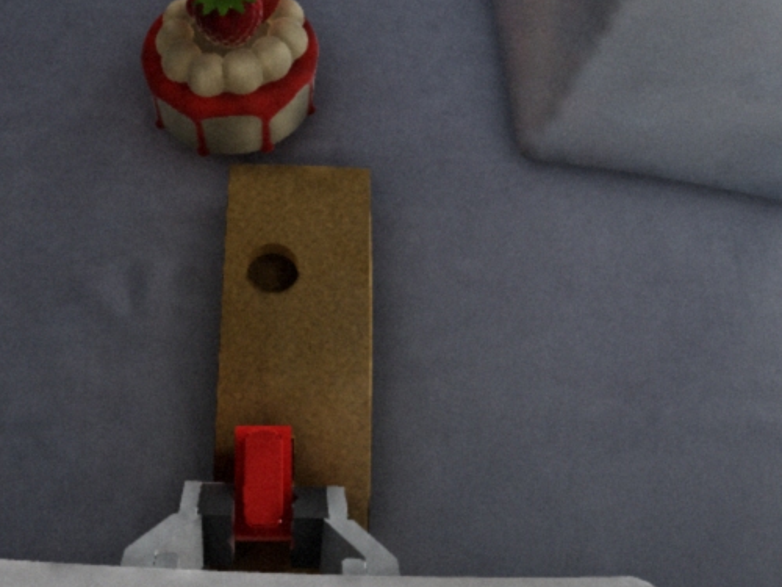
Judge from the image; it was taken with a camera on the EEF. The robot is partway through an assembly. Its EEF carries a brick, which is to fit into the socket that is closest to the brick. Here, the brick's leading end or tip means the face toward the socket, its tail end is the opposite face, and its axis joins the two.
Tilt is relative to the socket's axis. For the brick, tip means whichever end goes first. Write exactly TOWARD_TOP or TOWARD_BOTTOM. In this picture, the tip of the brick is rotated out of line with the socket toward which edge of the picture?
TOWARD_BOTTOM

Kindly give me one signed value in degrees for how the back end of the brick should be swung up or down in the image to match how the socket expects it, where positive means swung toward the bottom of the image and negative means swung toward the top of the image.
+6°

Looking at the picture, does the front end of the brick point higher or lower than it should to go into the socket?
lower

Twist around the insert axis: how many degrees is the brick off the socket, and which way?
2°, counterclockwise

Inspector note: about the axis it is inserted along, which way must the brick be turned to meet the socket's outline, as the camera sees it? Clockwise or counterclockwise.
clockwise

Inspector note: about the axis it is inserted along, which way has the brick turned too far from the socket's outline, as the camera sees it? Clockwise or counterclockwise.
counterclockwise

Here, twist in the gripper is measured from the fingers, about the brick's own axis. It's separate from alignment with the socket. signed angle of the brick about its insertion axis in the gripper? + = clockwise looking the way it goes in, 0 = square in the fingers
-2°

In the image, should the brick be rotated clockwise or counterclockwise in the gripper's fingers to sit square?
clockwise
